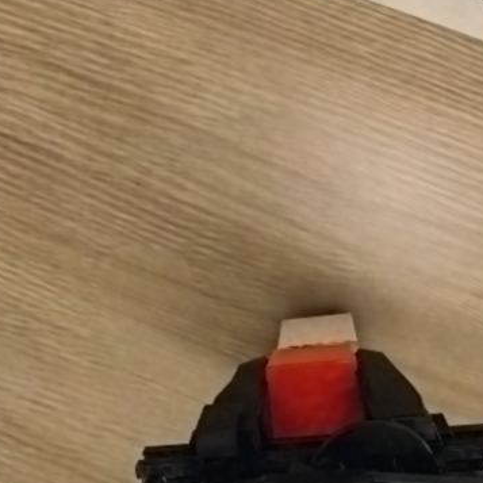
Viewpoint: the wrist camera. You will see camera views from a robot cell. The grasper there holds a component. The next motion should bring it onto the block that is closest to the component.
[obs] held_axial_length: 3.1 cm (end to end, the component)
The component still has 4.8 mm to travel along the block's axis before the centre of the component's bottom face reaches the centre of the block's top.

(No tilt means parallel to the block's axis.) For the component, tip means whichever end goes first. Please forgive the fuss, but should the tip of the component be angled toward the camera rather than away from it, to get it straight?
Yes
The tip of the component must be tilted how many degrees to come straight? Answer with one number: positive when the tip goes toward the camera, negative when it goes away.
+14°
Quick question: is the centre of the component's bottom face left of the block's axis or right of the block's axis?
left
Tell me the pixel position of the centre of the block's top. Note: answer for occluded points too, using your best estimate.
(321, 379)
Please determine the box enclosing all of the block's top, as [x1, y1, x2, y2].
[277, 339, 367, 418]
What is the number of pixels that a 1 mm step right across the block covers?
2.6
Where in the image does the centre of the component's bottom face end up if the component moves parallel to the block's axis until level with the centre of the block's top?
(316, 379)
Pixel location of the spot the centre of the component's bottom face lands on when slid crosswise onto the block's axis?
(322, 385)
